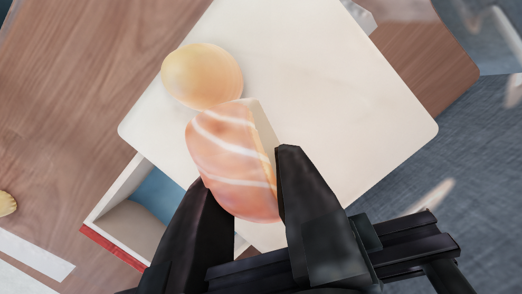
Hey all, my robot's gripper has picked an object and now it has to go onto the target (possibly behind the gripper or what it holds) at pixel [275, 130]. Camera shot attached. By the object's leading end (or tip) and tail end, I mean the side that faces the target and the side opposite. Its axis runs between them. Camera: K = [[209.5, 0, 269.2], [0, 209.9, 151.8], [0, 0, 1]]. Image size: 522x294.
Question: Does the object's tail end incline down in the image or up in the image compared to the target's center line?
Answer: down
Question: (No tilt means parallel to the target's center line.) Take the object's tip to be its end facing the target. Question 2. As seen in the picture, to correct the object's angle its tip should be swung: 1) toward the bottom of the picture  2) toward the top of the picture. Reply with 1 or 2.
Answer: 1
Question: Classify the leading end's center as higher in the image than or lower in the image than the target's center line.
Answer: lower
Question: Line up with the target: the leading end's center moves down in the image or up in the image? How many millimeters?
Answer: 3.4 mm up
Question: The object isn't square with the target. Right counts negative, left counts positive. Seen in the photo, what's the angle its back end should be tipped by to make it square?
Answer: -8.3°
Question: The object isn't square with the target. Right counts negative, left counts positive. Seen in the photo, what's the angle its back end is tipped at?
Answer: 8.3°
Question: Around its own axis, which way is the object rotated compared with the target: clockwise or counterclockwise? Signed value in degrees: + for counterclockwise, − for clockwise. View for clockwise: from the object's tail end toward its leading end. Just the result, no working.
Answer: -23.7
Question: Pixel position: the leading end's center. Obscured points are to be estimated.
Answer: (252, 149)
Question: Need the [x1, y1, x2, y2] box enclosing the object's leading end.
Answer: [197, 90, 299, 189]
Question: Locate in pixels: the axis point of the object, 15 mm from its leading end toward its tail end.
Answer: (244, 172)
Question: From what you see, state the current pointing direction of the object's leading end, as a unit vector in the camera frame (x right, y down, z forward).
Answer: [0.17, -0.64, 0.75]
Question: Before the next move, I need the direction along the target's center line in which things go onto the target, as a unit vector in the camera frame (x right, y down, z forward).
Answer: [0.02, -0.28, 0.96]
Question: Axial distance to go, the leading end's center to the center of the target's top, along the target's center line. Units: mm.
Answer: Hard to tell from nearly end-on: roughly 29 to 43 mm. A look from the side would help.
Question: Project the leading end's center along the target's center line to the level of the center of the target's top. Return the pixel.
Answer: (258, 135)
